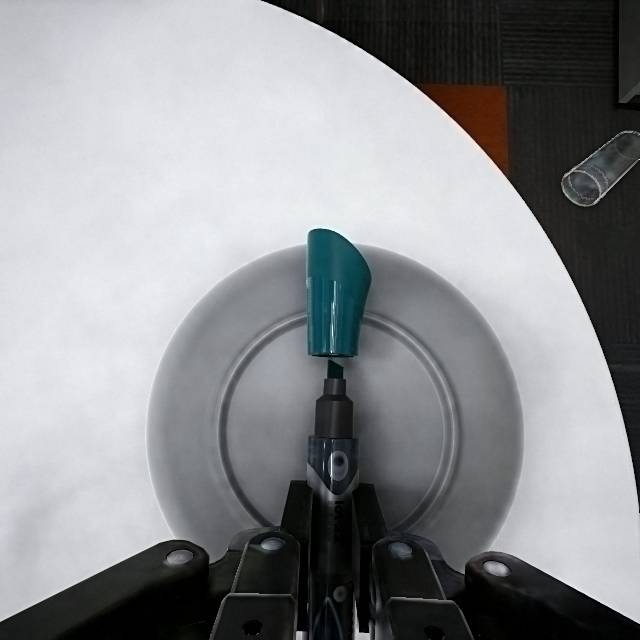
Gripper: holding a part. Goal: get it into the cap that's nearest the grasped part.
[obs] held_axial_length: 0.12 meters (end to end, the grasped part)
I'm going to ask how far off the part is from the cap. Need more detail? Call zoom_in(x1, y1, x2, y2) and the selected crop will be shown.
zoom_in(260, 340, 400, 480)
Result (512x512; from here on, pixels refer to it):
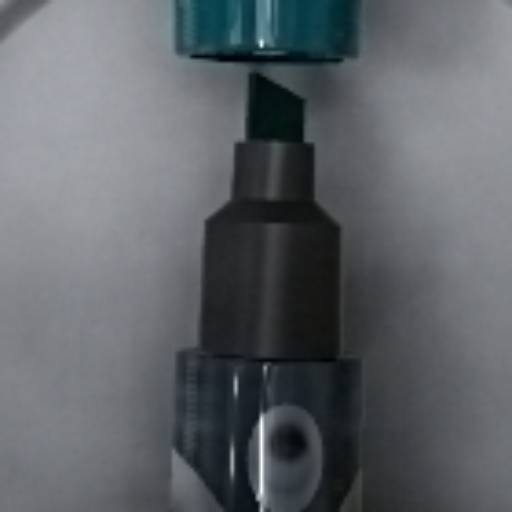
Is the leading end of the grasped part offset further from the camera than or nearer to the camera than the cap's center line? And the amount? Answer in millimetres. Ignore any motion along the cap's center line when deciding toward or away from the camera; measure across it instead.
Can't tell exactly from this view: probably between 8 mm nearer and 13 mm further. I'd look again from closer, or from another side.
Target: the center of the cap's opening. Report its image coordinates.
(266, 58)
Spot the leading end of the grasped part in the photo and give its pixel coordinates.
(267, 73)
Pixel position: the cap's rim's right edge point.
(344, 60)
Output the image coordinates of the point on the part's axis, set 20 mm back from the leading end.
(261, 303)
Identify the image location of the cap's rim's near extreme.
(266, 53)
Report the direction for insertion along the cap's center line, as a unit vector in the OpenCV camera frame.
[0.03, -0.99, 0.14]
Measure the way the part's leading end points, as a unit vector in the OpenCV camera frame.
[0.03, -0.98, 0.19]
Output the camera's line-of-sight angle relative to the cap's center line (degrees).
86
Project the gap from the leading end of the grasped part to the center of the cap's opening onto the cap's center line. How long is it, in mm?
1 mm
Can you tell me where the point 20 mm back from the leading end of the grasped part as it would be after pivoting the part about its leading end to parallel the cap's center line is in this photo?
(261, 302)
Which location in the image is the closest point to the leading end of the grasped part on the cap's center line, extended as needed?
(266, 71)
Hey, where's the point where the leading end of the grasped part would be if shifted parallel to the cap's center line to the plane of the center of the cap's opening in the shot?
(268, 60)
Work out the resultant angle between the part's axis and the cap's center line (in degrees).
3
